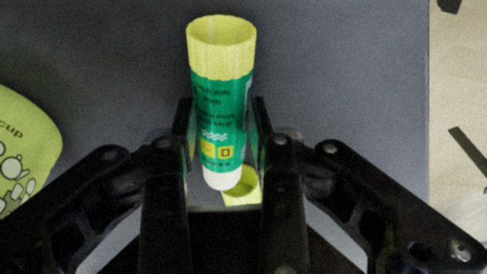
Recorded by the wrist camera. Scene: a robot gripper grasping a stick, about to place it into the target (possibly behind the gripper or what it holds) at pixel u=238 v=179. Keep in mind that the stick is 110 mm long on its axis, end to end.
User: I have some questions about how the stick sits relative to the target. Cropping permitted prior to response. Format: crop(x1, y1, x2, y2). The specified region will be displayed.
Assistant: crop(120, 80, 290, 250)
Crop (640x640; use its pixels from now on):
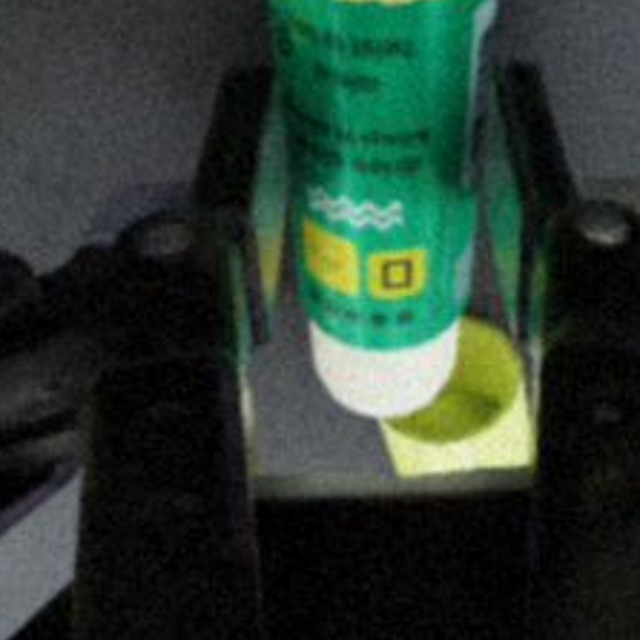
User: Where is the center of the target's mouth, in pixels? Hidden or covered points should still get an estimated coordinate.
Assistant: (445, 376)
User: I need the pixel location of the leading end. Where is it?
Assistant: (385, 363)
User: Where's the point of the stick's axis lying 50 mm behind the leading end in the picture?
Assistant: (384, 180)
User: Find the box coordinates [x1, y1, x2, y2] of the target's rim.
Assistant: [378, 320, 513, 436]
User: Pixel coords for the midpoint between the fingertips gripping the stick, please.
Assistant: (385, 123)
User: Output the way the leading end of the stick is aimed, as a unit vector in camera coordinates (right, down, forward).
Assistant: [-0.06, 0.68, 0.73]
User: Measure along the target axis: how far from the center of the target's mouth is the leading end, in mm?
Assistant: 8.6 mm
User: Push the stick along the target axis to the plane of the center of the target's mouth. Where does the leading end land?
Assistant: (393, 387)
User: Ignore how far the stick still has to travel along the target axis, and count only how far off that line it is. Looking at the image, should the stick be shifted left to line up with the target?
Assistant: No
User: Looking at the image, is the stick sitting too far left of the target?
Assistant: Yes
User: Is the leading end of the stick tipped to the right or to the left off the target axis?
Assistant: left
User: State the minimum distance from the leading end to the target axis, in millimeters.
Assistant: 10.7 mm
